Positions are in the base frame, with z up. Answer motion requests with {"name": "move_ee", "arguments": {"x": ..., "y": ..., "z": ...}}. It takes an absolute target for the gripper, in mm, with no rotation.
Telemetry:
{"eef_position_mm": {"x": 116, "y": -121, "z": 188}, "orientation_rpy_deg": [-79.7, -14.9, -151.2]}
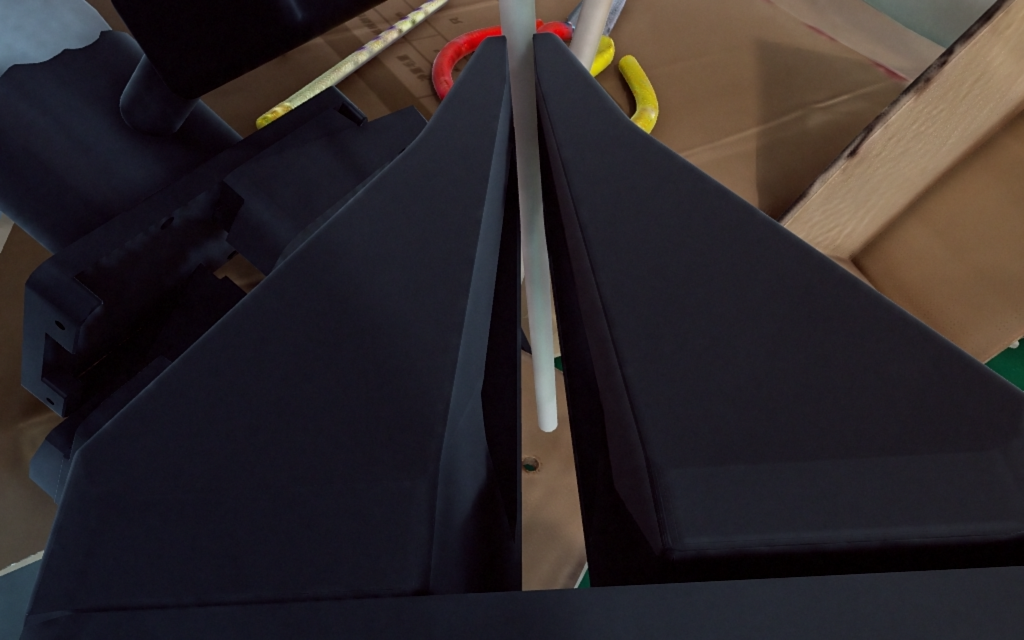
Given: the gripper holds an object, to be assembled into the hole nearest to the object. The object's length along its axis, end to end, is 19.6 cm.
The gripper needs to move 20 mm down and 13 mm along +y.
{"name": "move_ee", "arguments": {"x": 116, "y": -108, "z": 168}}

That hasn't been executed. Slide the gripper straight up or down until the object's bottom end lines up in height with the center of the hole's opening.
{"name": "move_ee", "arguments": {"x": 116, "y": -121, "z": 165}}
